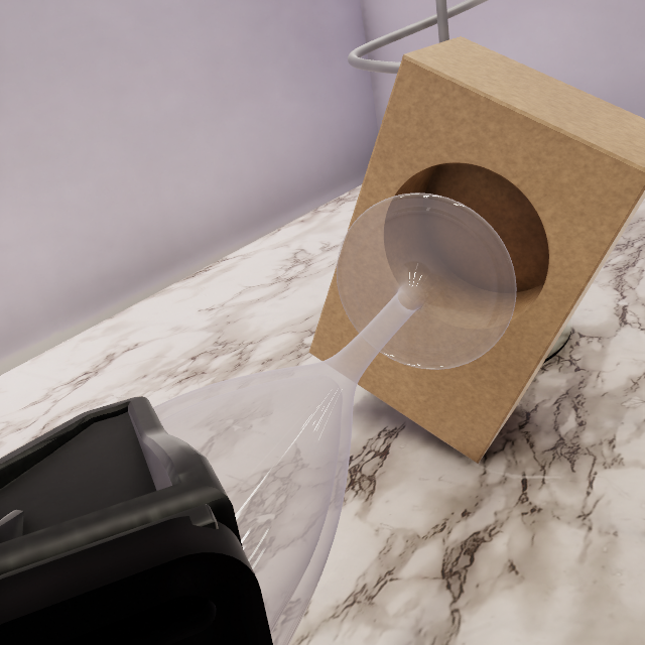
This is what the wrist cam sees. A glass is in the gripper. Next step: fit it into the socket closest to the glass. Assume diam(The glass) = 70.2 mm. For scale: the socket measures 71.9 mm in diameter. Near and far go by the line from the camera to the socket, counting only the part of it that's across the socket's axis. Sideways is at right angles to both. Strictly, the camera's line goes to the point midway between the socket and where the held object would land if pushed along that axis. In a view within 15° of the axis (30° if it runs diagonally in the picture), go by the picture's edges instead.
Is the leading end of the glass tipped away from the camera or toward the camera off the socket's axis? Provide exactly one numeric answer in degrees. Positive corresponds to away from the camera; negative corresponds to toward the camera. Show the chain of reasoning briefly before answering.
If it were straight, the glass would be seen about 35° from end-on
It's seen about 27° from end-on
Its tail end leans 35 - 27 = 8° toward the camera, so its leading end points away from the camera
So: 8
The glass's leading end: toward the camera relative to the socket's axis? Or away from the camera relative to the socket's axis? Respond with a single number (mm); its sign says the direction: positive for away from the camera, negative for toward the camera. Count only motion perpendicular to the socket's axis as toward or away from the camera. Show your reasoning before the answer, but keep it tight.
Leading end at (423, 283), socket at (460, 249)
Gap along the axis ≈ 31.1 mm
Pushed straight in, it lands at (456, 254)
Its miss has a component of 6.6 px away from the camera
Scale that way ≈ 2.12 px/mm
Offset = 6.6 / 2.12 = 3.1 mm
So: 3.1
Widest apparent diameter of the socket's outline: 176 px
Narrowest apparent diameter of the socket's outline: 153 px
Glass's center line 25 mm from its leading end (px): (401, 307)
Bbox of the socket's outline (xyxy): [383, 163, 548, 328]
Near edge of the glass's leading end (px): (490, 223)
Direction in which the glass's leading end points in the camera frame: [0.42, -0.38, 0.82]
